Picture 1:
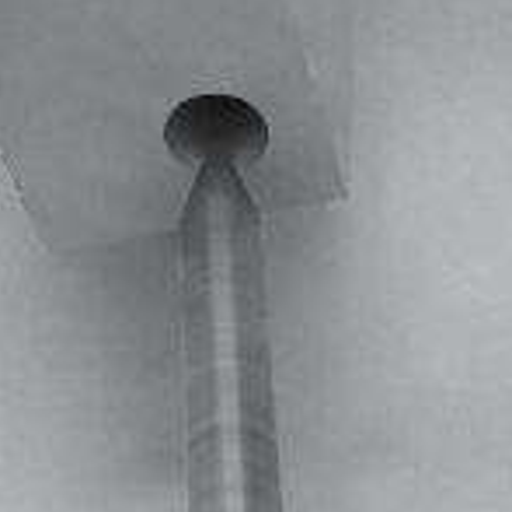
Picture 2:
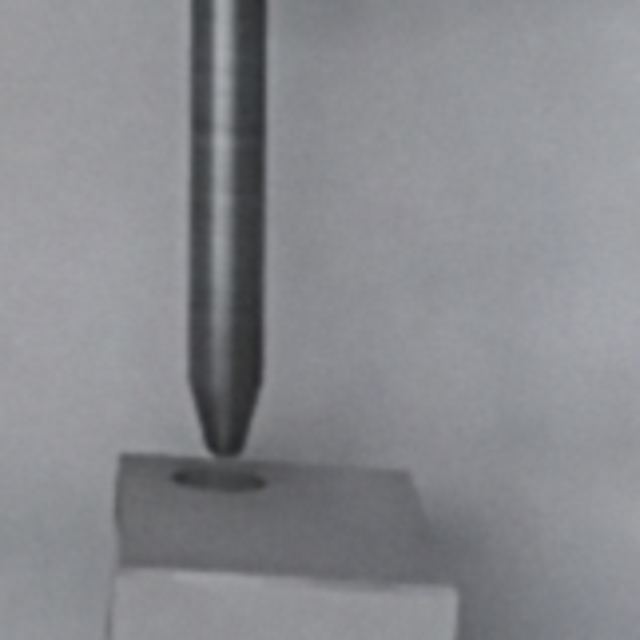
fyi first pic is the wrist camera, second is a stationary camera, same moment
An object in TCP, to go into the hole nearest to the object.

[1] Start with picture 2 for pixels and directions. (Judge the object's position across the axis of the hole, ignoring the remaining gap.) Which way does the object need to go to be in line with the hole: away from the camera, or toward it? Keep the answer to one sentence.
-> It needs to go toward the camera.

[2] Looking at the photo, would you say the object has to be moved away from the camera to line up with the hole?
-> No

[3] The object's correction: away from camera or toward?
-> Toward the camera.

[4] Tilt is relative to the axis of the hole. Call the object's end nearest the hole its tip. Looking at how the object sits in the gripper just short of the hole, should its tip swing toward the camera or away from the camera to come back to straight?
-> Its tip should swing 6° away from the camera.

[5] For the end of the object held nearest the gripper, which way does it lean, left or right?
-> left

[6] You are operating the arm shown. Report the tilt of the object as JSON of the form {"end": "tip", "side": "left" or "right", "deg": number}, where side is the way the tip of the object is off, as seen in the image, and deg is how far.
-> {"end": "tip", "side": "right", "deg": 4}

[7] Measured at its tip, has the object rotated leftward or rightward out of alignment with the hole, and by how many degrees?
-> Rightward, 4°
